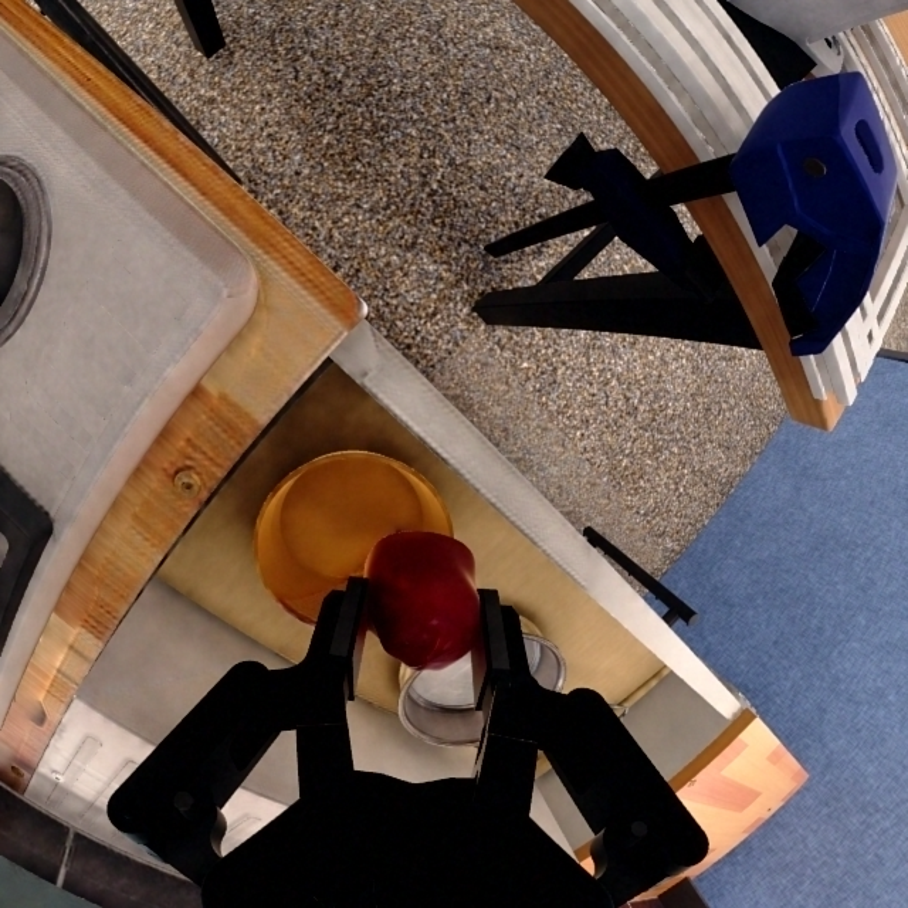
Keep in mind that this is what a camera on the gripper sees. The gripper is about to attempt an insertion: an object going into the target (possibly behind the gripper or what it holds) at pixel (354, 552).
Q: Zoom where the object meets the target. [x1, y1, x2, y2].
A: [200, 310, 660, 770]
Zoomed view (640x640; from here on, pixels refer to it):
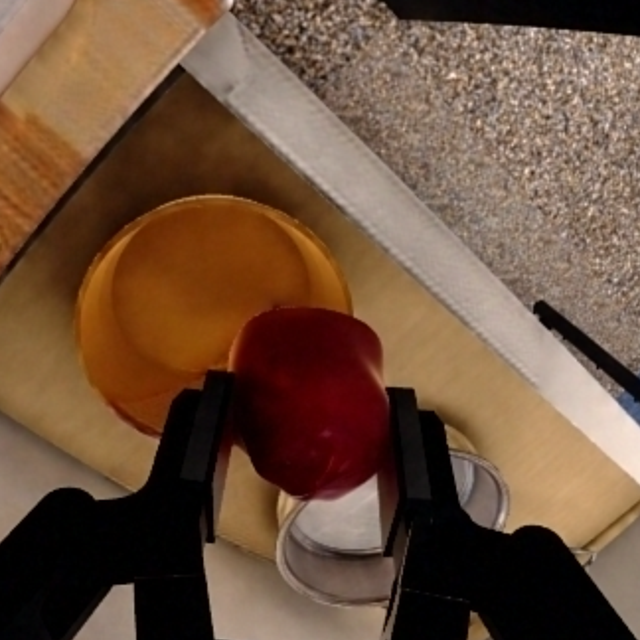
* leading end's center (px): [304, 364]
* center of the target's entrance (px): [215, 336]
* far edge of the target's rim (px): [246, 440]
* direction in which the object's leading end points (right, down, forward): [-0.16, -0.44, 0.88]
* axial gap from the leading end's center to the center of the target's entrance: 18.2 mm
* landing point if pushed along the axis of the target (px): [292, 333]

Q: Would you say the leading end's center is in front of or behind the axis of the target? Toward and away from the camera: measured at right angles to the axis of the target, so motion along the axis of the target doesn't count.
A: behind

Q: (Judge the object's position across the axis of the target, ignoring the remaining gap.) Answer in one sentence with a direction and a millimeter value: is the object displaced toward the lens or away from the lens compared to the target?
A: It is displaced 5.0 mm away from the lens.

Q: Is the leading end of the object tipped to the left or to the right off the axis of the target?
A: right

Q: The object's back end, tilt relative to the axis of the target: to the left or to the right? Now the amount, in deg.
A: left, 7 degrees

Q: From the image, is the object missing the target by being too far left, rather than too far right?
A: No

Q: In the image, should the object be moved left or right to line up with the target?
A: Left

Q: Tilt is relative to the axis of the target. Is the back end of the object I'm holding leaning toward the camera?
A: No.

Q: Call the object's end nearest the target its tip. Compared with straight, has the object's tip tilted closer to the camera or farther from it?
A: Closer to the camera.
